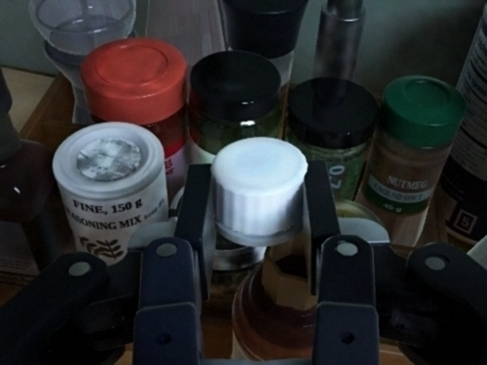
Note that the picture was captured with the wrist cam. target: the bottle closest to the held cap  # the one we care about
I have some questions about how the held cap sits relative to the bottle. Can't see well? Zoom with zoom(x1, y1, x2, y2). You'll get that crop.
zoom(150, 90, 420, 360)
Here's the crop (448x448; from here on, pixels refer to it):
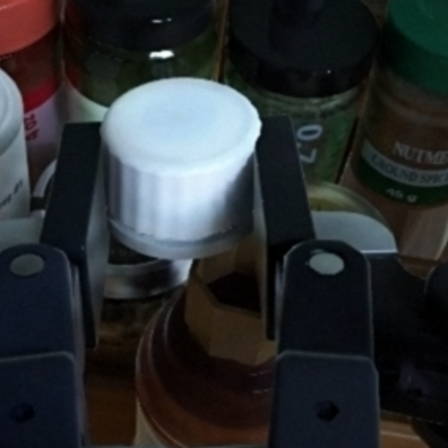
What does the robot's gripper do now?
Swing the held cap's back end 5 deg to the right and 7 deg toward the viewer, pivoting on its bottom. Shift the held cap 14.5 mm to the right. Then guide it straight on.
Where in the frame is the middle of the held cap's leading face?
(181, 203)
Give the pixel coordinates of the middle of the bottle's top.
(251, 266)
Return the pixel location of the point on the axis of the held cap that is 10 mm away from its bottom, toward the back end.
(180, 161)
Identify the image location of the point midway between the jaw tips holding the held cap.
(180, 163)
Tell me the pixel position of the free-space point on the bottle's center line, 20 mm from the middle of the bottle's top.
(262, 199)
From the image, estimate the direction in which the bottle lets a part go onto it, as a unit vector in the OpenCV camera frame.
[-0.03, 0.69, 0.72]
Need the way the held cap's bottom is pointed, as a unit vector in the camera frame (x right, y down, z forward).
[0.04, 0.78, 0.62]
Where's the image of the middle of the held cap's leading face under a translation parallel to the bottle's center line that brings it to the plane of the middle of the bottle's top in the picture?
(177, 258)
